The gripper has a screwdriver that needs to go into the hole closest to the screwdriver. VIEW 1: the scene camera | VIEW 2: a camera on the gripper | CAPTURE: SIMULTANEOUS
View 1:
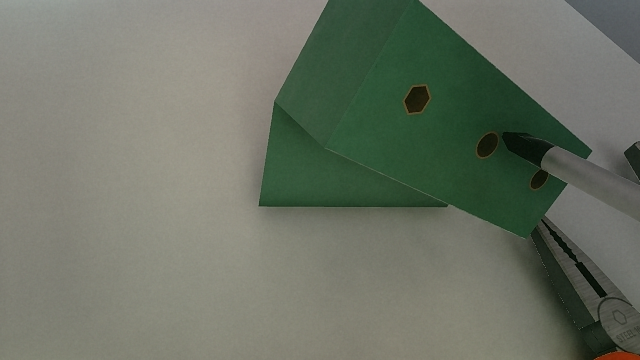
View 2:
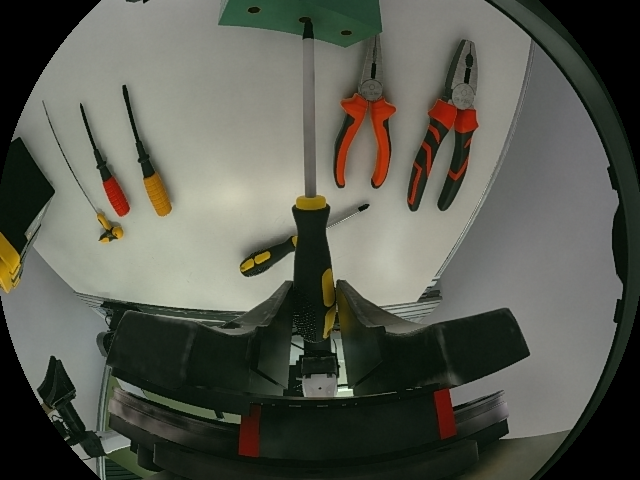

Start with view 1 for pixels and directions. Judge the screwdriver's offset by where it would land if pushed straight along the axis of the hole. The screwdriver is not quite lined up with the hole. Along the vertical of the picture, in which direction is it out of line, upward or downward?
Upward
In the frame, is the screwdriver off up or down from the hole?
up
